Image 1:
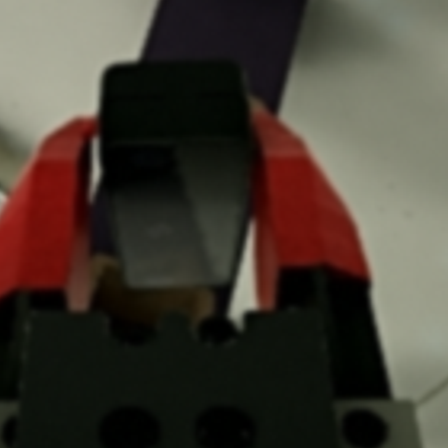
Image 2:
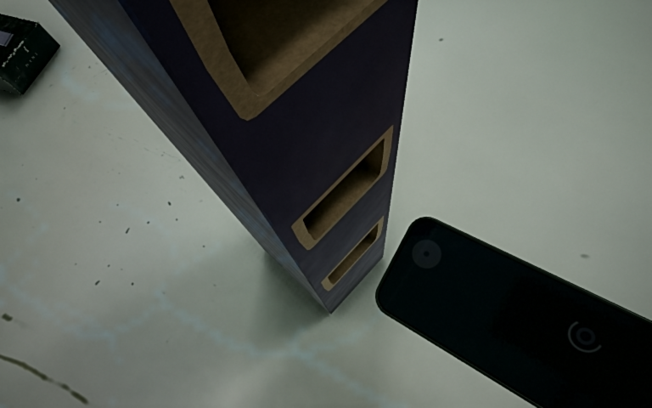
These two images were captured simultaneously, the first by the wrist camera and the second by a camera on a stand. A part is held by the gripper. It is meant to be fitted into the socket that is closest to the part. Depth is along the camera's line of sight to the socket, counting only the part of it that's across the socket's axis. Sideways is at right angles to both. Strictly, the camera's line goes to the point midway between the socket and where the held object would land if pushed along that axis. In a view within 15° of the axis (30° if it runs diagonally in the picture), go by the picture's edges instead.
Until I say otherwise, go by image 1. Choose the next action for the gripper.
Swing the part's rear end 9° to the right and 9° further from the camera, pivoting on its leading end. Turn it 17° clockwise, as seen from its rear end. Shift the part 1 mm to the left and 9 mm nearer to the camera. Then push it straight in.
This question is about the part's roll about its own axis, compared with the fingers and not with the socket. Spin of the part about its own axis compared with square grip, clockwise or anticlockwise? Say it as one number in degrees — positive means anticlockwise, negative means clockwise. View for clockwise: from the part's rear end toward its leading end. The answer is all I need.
1
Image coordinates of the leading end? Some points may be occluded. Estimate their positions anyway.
(176, 257)
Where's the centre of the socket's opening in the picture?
(143, 312)
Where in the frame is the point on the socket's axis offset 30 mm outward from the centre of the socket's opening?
(164, 272)
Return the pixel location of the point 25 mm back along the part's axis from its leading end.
(176, 224)
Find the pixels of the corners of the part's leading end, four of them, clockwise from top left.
(128, 228), (223, 225), (226, 287), (129, 291)
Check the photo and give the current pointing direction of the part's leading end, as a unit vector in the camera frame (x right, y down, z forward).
[-0.01, 0.34, 0.94]
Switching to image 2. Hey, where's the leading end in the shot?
(398, 259)
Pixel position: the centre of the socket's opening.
(346, 193)
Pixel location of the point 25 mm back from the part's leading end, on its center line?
(485, 306)
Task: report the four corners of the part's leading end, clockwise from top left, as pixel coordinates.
(414, 214), (422, 224), (384, 298), (370, 299)
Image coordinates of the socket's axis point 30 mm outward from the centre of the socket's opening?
(434, 264)
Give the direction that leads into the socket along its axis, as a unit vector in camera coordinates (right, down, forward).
[-0.72, -0.61, 0.34]
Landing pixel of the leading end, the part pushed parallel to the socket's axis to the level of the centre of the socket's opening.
(342, 211)
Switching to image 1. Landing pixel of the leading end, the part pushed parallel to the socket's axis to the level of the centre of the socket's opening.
(161, 287)
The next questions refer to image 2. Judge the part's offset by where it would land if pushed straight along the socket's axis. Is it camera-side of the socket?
No.
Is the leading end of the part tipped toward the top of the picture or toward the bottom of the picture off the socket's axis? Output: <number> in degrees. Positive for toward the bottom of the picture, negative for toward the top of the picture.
12
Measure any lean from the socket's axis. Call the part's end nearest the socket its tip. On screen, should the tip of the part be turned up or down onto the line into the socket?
up
